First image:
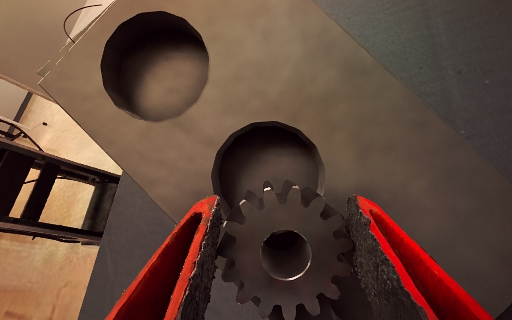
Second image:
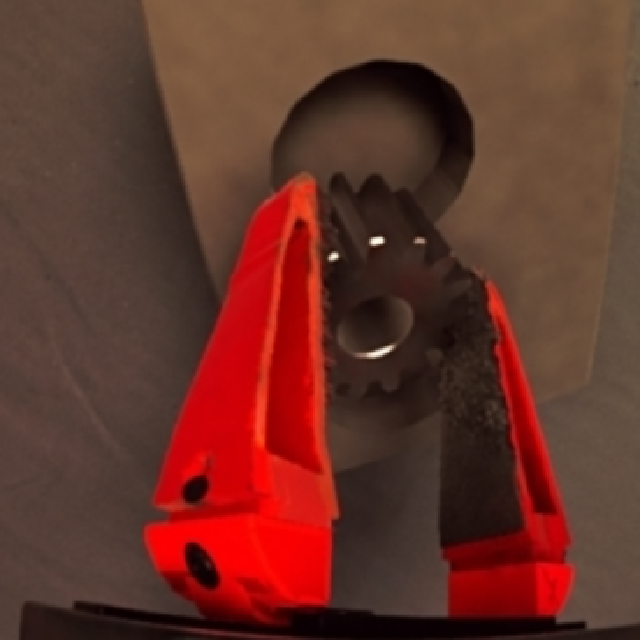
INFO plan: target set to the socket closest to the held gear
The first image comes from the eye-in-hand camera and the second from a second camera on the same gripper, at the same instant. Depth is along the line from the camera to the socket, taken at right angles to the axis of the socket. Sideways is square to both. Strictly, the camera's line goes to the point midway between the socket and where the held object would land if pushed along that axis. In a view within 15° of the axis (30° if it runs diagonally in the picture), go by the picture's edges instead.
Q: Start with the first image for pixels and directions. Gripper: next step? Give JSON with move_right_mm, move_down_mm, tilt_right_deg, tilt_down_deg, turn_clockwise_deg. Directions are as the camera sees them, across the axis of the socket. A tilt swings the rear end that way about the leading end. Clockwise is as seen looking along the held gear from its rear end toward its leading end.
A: {"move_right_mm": -5.0, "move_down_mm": -21.3, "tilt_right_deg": -2, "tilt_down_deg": -1, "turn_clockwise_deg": 0}
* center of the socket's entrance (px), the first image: (267, 177)
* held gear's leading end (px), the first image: (280, 232)
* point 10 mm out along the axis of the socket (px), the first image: (267, 179)
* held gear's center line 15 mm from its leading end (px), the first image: (283, 244)
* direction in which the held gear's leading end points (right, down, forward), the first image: [0.02, -0.01, 1.00]
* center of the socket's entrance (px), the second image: (376, 163)
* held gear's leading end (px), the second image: (339, 253)
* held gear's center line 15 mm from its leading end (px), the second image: (359, 295)
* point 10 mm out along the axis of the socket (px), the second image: (391, 184)
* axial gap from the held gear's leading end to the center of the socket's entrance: 3 mm
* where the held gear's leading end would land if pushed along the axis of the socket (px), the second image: (335, 245)
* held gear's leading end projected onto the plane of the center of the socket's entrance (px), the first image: (280, 230)
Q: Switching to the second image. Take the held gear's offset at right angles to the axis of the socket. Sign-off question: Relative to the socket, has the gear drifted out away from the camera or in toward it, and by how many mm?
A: Out away from the camera, 14 mm
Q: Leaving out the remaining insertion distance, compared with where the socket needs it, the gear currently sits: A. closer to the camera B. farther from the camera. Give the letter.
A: B
